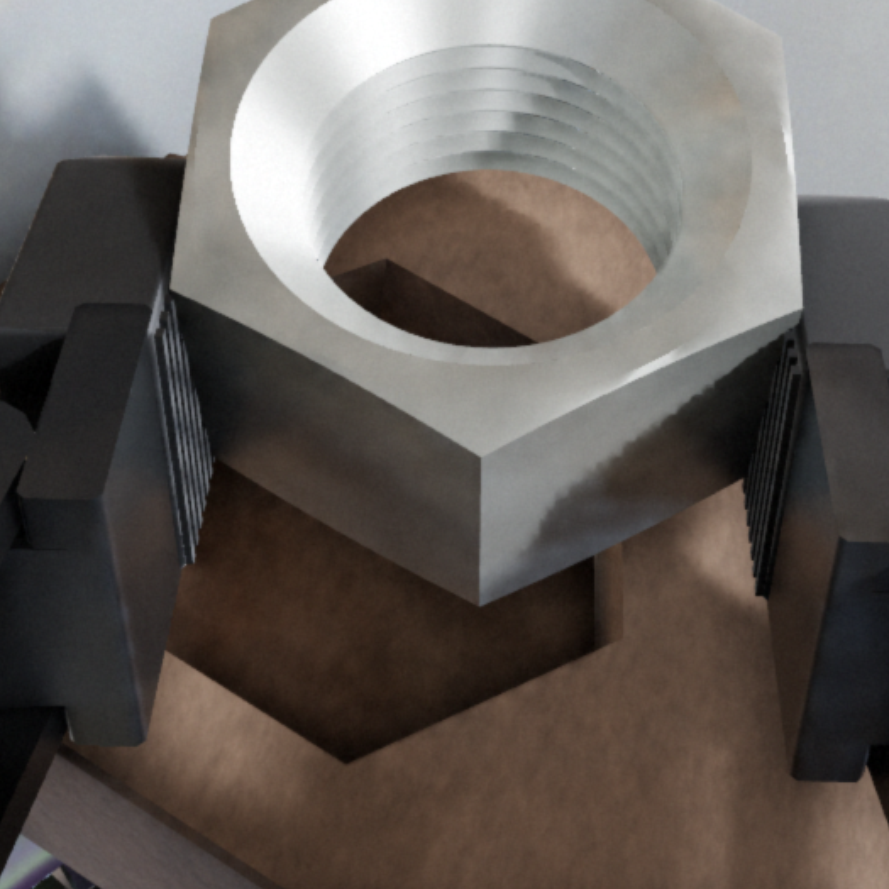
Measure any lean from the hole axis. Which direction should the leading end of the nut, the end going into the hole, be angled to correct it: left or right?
left
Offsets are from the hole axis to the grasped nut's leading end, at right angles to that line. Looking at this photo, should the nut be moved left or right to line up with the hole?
It should be moved left.
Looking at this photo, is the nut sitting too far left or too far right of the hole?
It's sitting too far right.
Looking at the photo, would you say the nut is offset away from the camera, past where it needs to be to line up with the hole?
Yes
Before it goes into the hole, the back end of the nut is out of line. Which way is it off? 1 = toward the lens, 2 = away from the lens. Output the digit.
1
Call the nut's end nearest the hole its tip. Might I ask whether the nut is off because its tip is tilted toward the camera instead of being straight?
No
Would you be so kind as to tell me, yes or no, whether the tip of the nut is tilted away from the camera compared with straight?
Yes
